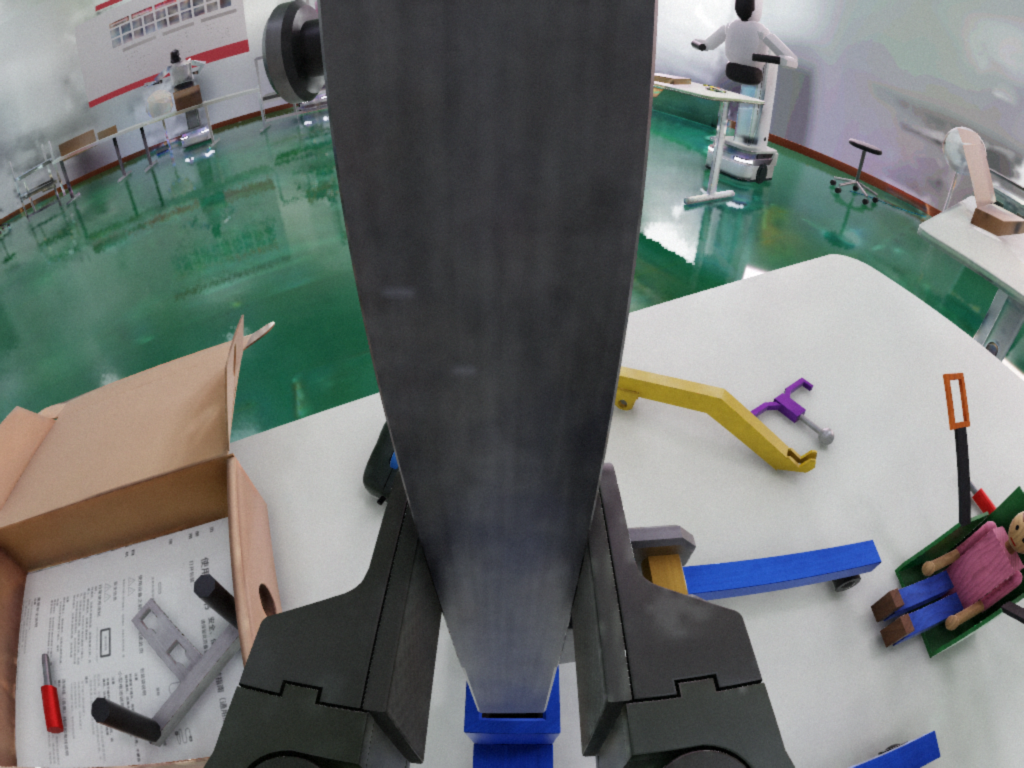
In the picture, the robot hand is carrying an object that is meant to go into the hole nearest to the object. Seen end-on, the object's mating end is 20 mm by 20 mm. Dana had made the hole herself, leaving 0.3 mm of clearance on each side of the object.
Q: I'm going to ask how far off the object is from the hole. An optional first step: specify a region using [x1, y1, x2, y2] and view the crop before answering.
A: [410, 568, 610, 768]
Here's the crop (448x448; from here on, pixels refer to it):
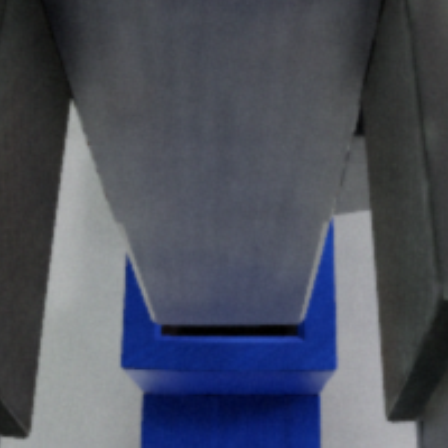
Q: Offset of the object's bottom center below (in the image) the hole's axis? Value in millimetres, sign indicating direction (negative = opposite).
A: 2
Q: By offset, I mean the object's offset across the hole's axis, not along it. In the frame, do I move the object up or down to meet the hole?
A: up
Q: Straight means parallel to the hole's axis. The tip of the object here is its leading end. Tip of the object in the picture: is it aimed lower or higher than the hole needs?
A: lower
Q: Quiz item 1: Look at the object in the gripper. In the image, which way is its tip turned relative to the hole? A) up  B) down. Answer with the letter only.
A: B
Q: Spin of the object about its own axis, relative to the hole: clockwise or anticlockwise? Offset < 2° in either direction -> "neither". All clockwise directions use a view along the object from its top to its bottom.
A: neither
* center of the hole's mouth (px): (230, 274)
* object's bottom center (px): (227, 258)
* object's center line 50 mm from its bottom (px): (222, 129)
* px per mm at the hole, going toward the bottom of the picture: 6.0
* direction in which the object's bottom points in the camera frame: [0.01, 0.77, 0.64]
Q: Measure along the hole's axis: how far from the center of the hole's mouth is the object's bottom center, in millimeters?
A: Can't tell exactly from nearly end-on: probably 17 to 35 mm. A side view would help.
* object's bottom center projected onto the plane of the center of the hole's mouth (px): (229, 286)
